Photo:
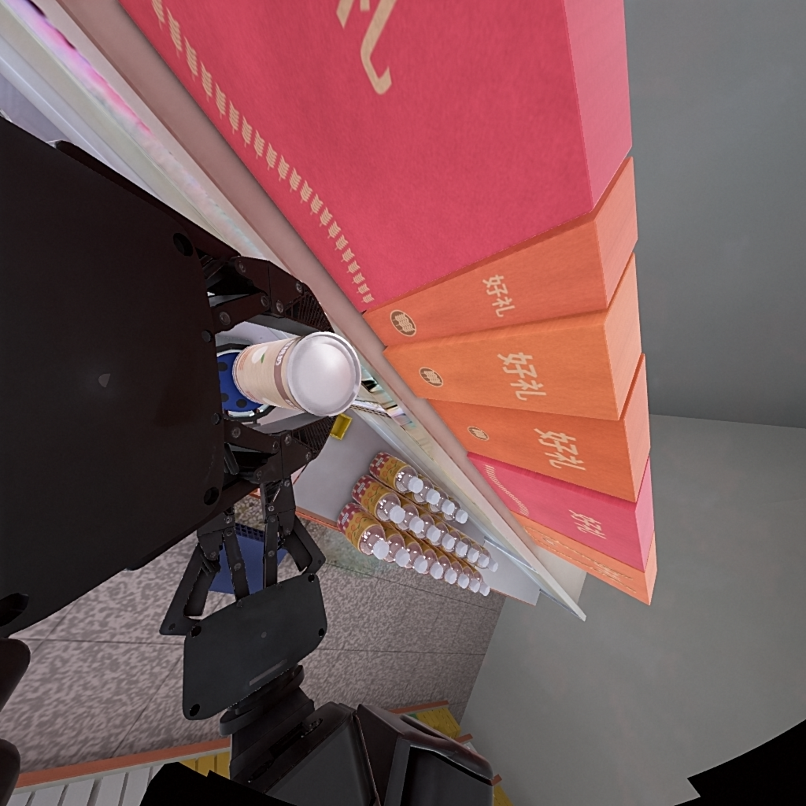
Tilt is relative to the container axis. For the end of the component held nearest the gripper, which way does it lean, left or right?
right
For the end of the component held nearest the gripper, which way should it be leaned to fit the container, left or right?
left
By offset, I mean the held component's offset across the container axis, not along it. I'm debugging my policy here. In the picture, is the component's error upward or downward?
Upward
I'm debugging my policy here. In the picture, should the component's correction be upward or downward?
Downward
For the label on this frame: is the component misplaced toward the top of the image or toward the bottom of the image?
Top
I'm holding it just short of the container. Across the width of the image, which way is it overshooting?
To the right.
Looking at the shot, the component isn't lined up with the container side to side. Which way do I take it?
Left
